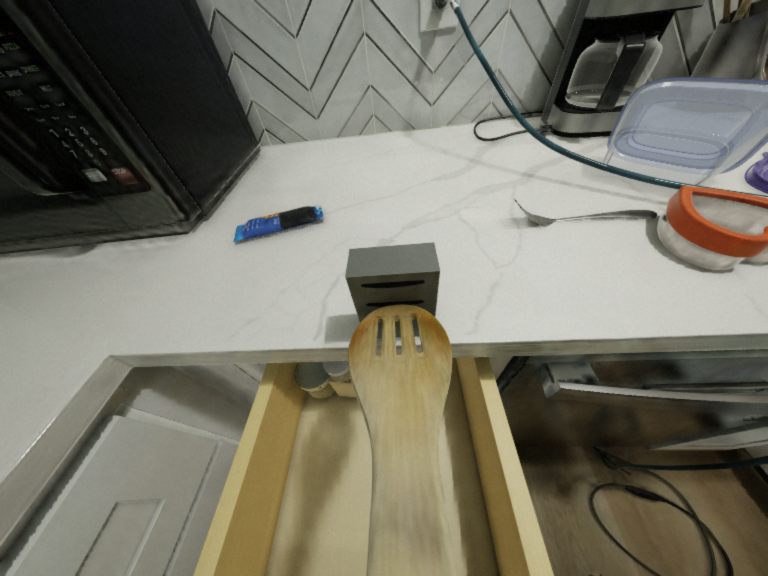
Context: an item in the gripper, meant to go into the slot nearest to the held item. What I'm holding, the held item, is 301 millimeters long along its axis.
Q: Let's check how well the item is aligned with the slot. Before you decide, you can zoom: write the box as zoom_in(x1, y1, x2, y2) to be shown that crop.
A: zoom_in(240, 270, 530, 560)
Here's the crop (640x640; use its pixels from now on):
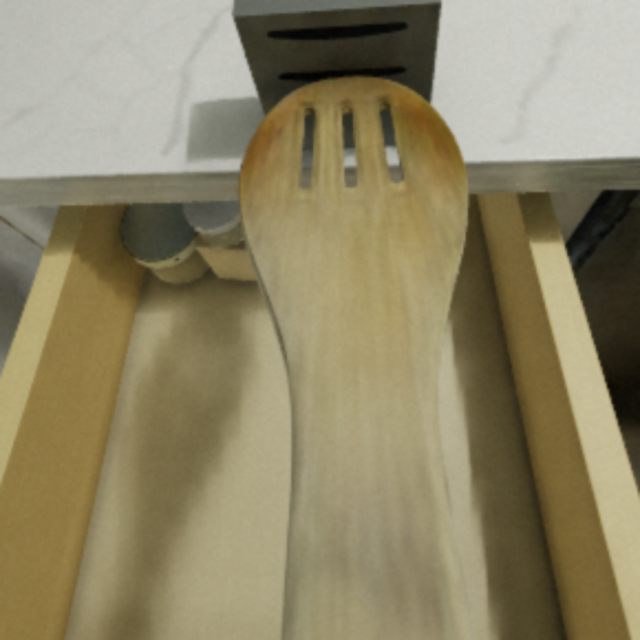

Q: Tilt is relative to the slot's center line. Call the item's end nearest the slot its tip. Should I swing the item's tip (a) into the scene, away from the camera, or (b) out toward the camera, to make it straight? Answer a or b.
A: b

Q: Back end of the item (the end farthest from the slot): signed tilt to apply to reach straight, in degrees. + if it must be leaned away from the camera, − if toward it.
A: 23.9°
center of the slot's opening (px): (341, 75)
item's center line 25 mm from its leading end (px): (347, 116)
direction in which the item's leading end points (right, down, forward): [0.02, -0.42, 0.91]
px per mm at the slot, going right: 2.7
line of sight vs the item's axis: 29.0°
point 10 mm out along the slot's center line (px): (342, 97)
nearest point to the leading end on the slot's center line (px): (341, 78)
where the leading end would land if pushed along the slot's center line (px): (345, 75)
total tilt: 23.9°
